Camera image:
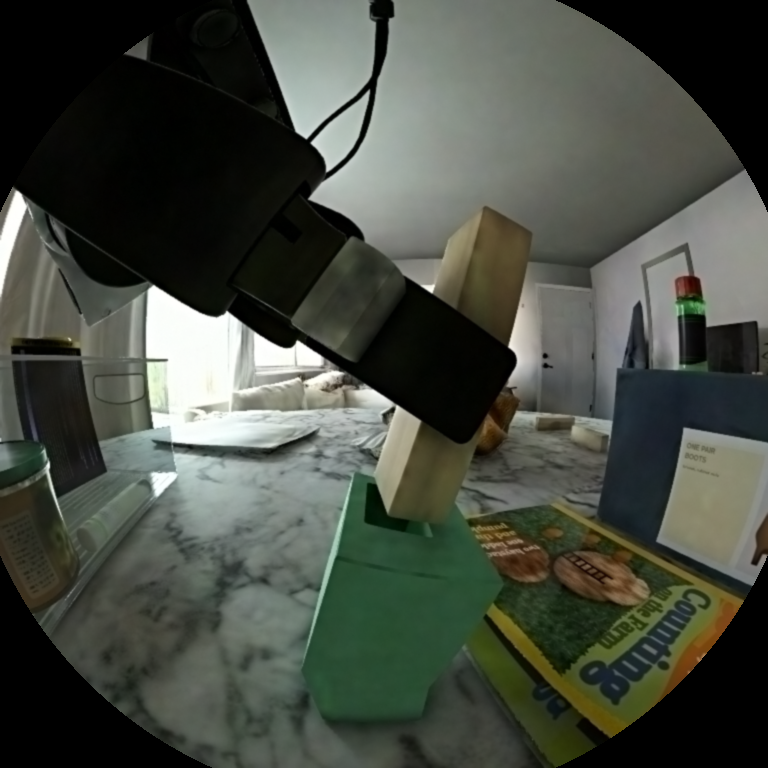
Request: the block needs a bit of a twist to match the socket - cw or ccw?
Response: cw
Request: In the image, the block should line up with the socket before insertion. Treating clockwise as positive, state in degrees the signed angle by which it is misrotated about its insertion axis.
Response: -8.8°
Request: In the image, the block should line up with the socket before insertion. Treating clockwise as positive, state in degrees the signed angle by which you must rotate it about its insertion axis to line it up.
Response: +8.8°
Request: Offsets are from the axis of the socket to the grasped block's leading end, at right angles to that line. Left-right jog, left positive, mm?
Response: 1.7 mm
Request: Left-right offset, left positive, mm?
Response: -1.7 mm
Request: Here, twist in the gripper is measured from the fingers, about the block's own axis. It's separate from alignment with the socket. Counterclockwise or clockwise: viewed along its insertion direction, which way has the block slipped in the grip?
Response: It has slipped counterclockwise in the grip.
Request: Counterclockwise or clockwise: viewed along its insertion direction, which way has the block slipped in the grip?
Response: It has slipped counterclockwise in the grip.
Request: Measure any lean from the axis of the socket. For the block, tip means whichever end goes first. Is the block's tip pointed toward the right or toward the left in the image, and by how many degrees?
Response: Toward the left, 1.6°
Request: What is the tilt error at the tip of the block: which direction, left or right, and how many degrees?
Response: Left, 1.6°
